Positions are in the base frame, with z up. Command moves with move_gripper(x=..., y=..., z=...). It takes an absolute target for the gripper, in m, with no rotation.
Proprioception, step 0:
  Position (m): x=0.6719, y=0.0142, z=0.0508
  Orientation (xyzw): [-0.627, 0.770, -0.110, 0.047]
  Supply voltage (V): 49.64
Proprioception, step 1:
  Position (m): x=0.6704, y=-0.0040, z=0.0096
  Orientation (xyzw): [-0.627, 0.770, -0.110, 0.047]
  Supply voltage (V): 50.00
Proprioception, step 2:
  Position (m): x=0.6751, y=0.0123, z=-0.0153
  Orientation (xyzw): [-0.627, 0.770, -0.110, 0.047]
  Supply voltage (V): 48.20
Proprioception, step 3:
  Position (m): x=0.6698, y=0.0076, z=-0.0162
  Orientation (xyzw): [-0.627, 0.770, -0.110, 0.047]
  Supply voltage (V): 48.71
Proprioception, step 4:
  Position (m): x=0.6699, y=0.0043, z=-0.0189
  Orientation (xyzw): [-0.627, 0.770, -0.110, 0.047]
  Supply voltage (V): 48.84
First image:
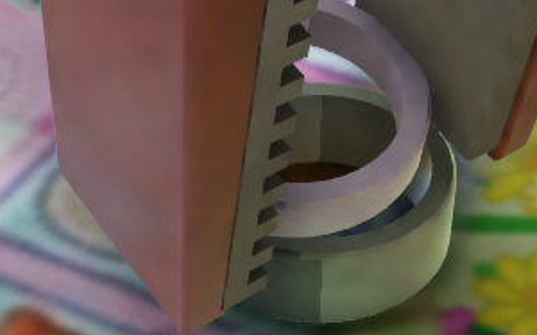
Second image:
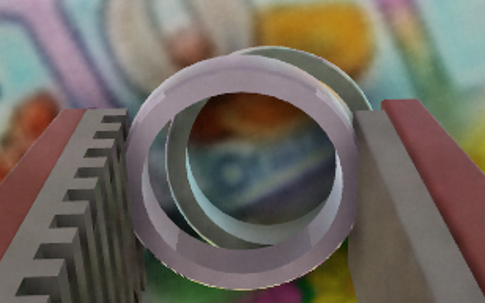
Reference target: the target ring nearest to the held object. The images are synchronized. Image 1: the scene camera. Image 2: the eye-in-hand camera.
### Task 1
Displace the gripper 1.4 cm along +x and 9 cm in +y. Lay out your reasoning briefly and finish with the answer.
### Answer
Now at x=0.6699, y=0.0043, z=-0.0189
Move by x=0.0140, y=0.0900, z=0.0000
x: 0.6699 + 0.0140 = 0.6839
y: 0.0043 + 0.0900 = 0.0943
z: -0.0189 + 0.0000 = -0.0189
Answer: move_gripper(x=0.6839, y=0.0943, z=-0.0189)
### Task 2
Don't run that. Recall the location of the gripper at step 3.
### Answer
x=0.6698, y=0.0076, z=-0.0162
